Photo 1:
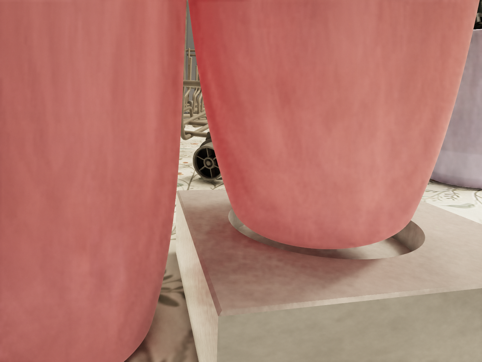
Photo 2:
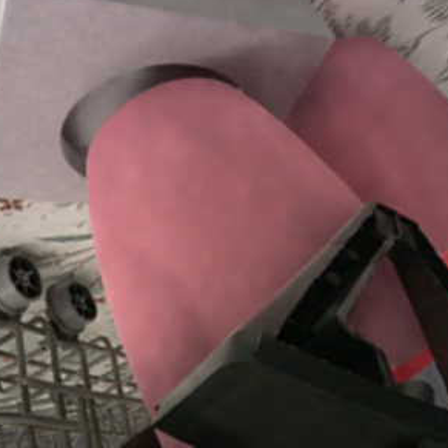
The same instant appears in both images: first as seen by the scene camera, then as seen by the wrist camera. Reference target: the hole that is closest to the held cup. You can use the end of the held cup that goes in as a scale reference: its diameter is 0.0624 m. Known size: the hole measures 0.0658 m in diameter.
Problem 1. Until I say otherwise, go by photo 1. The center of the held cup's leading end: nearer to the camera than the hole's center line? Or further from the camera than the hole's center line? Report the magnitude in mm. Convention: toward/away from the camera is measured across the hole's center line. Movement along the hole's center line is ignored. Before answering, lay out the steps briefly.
Photo 1: leading end at (318, 208), hole at (321, 219)
Photo 2: leading end at (168, 141), hole at (156, 134)
Let g be the gap along the axis, d the offset away from photo 1's camera, and s the offset to the right in photo 1
s ≈ -1.5 mm
In photo 1 it looks 3.5 mm out along the axis: 0.95 g + 0.3 d = 3.5
In photo 2 it looks 3.3 mm across the axis (right is positive): -0.82 d - 0.57 s = 3.3
Solving: g = 4.6 mm, d = -3.0 mm
So: nearer, 3.0 mm
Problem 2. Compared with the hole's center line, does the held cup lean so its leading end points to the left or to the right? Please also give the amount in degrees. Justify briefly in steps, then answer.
Leading end at (318, 208)
50 mm back along its center line: (322, 54)
If it were straight, that would be at (332, 55)
The difference has a component of 9.6 px to the left
At about 3.38 px/mm, that's 9.6 / 3.38 = 2.8 mm
Its tail end leans asin(2.8 / 50) = 3° that way, so its leading end points to the right
So: right, 3 deg
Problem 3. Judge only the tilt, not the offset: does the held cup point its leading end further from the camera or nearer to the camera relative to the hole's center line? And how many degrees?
further, 10 deg
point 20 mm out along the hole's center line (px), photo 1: (327, 163)
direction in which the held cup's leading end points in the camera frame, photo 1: [0.05, 0.93, 0.37]
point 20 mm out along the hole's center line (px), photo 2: (168, 181)
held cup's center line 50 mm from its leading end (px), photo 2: (235, 260)
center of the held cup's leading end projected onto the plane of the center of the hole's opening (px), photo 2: (165, 131)
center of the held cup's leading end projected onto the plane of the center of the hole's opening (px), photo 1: (317, 221)
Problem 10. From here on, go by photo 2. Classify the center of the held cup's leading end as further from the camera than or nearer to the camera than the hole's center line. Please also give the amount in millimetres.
nearer, 0.5 mm
